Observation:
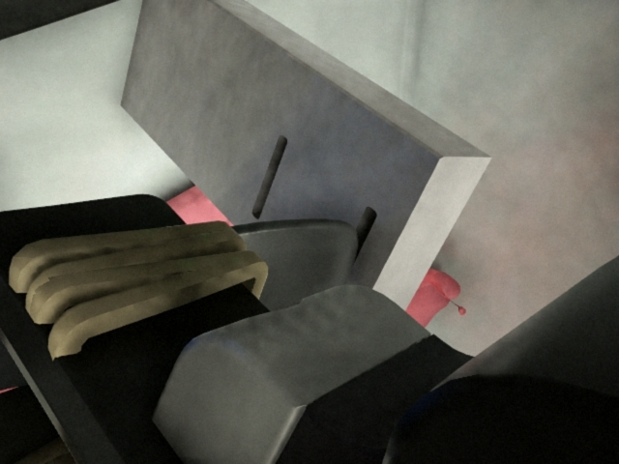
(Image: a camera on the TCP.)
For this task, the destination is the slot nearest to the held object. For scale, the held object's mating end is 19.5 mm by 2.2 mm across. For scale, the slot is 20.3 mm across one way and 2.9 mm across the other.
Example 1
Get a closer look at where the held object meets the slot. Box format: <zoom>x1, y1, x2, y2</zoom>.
<zoom>280, 150, 470, 340</zoom>
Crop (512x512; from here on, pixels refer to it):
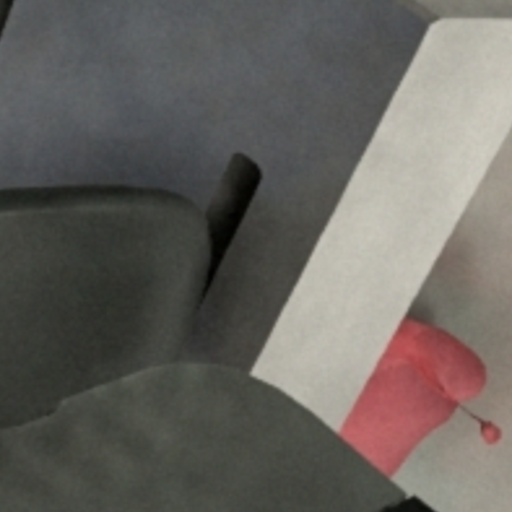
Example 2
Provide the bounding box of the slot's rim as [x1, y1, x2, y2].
[134, 152, 257, 397]
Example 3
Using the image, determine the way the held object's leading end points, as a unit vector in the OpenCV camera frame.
[0.70, -0.09, 0.70]
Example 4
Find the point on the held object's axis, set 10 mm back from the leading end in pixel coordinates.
(90, 321)
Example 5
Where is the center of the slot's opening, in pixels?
(193, 279)
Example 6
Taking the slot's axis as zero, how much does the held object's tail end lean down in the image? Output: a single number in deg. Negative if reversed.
0
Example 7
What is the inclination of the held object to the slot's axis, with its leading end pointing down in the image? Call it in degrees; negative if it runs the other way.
0
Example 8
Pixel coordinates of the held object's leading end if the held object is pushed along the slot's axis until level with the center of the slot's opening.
(204, 299)
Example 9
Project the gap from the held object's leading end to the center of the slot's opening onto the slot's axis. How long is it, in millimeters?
1.4 mm
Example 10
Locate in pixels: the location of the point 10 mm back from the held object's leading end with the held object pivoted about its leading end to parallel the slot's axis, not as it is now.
(88, 320)
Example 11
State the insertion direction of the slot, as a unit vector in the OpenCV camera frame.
[0.72, -0.09, 0.69]
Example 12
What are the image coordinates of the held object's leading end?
(190, 301)
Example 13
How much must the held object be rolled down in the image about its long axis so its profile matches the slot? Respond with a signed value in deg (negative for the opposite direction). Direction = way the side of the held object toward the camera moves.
9
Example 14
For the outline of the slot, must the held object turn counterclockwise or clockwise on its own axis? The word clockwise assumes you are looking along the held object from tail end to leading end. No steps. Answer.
Clockwise
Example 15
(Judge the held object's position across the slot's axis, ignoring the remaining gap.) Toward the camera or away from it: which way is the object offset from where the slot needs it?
Toward
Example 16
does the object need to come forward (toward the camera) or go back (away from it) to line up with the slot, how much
back, 0.7 mm
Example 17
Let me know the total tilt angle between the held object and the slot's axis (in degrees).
1°
